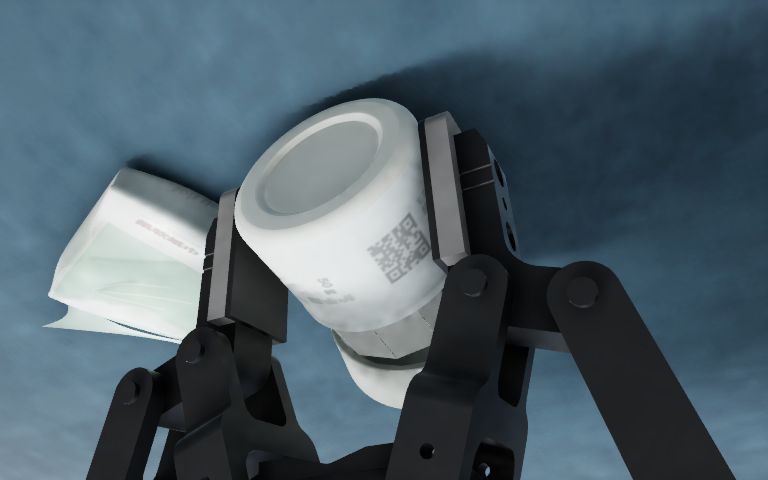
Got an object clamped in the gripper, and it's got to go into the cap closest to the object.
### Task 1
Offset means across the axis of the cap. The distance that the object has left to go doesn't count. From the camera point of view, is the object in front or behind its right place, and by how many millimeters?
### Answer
In front, 1.7 mm

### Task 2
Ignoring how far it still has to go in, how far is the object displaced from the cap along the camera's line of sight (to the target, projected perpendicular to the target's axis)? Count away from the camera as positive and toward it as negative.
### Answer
-1.7 mm

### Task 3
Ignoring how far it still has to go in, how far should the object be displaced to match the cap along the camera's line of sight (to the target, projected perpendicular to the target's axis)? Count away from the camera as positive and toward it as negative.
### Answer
+1.7 mm

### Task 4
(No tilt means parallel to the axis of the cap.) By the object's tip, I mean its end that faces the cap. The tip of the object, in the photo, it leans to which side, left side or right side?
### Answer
right

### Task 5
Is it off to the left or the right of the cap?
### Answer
left
